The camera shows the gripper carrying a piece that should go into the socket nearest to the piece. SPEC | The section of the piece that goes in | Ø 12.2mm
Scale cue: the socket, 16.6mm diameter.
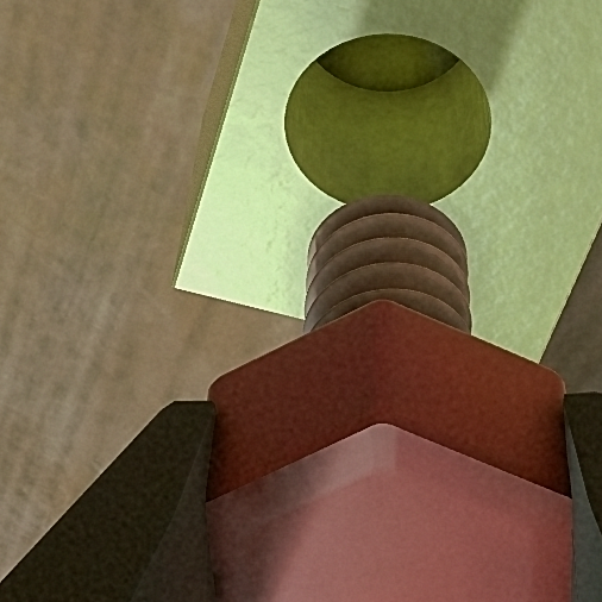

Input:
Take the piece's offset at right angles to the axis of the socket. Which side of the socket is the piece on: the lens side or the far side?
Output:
the far side
